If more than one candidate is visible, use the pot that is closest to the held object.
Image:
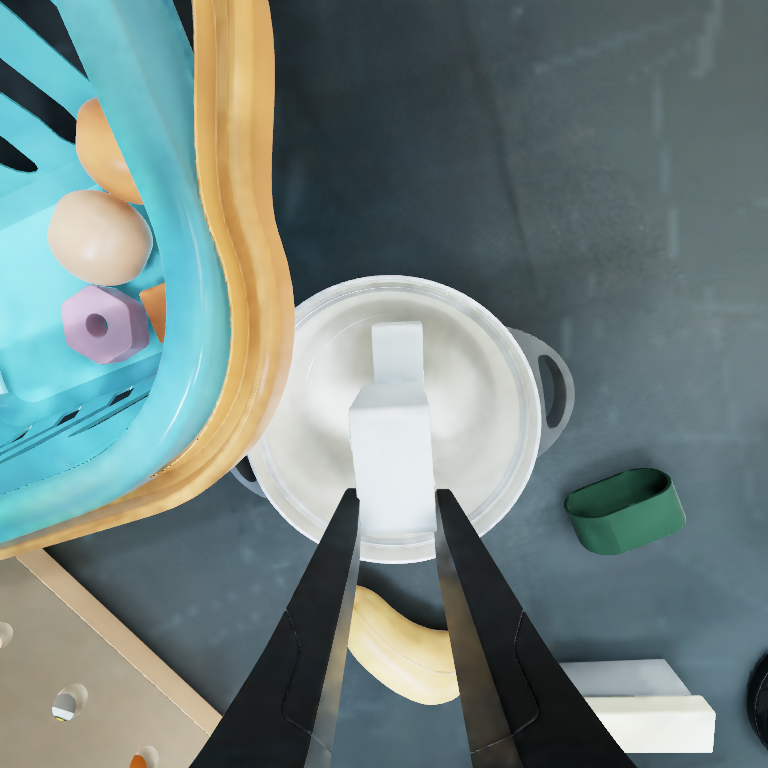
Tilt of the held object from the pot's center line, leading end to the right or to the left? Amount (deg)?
0°

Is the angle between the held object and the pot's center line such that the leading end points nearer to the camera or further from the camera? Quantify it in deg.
1° nearer

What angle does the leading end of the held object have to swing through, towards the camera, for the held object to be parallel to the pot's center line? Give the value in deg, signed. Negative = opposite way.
-1

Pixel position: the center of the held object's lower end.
(396,430)

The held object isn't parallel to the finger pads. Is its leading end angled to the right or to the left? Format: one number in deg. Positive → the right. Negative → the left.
4

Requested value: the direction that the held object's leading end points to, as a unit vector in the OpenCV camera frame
[0.05, -0.19, 0.98]

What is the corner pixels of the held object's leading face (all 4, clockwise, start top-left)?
(363,384), (421,380), (427,474), (372,477)

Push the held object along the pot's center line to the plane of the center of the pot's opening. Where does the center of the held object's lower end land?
(396,427)

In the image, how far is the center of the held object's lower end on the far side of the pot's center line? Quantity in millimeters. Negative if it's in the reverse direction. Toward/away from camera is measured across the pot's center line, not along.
-1.7

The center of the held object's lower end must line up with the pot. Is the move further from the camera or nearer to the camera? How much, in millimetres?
1.7 mm further

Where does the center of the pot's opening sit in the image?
(387,430)

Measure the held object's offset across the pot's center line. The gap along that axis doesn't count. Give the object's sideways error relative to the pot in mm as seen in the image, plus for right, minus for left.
+3.1 mm

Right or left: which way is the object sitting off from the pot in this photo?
right

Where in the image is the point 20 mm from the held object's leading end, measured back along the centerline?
(395,450)
